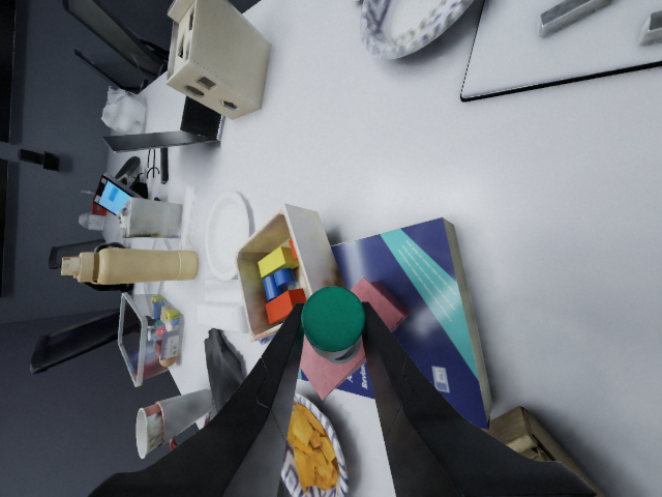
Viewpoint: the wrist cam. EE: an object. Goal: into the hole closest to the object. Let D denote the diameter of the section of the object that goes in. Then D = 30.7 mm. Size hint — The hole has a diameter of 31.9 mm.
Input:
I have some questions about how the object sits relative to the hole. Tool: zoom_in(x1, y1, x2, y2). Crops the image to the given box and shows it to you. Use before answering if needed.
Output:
zoom_in(250, 280, 390, 420)
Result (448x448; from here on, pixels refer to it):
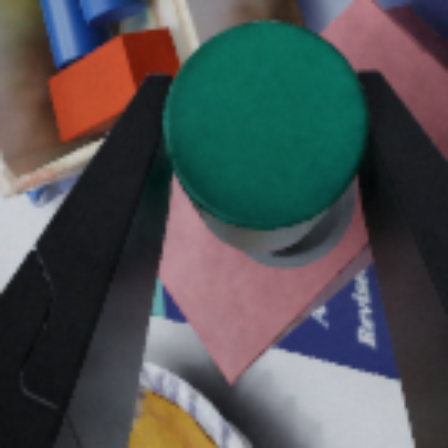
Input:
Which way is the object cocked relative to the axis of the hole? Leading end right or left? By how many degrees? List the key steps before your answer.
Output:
Leading end at (260, 176)
50 mm back along its center line: (260, 122)
If it were straight, that would be at (194, 166)
The difference has a component of 62.0 px right
At about 6.17 px/mm, that's 62.0 / 6.17 = 10.0 mm
Its rear end leans asin(10.0 / 50) = 12° that way, so its leading end points left
=> left, 12 deg
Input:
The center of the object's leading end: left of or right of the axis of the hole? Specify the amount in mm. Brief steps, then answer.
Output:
Leading end at (260, 176), hole at (284, 187)
Gap along the axis ≈ 26.7 mm
Pushed straight in, it lands at (281, 180)
Its miss has a component of 2.6 px left
Scale that way ≈ 3.81 px/mm
Offset = 2.6 / 3.81 = 0.7 mm
=> left, 0.7 mm
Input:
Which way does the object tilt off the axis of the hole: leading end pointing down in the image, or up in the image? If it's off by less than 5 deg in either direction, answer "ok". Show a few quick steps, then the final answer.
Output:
Leading end at (260, 176)
50 mm back along its center line: (260, 122)
If it were straight, that would be at (194, 166)
The difference has a component of 44.1 px up in the image
At about 6.73 px/mm, that's 44.1 / 6.73 = 6.6 mm
Its rear end leans asin(6.6 / 50) = 8° that way, so its leading end points down in the image
=> down
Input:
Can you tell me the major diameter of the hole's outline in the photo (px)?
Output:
134 px
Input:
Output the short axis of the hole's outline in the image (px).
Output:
122 px
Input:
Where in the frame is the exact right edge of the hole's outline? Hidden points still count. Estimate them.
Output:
(346, 187)
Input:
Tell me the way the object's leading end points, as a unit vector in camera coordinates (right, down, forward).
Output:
[0.00, 0.53, 0.85]
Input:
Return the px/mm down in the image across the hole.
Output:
4.2
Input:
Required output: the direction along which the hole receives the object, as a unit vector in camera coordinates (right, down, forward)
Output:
[0.21, 0.41, 0.89]
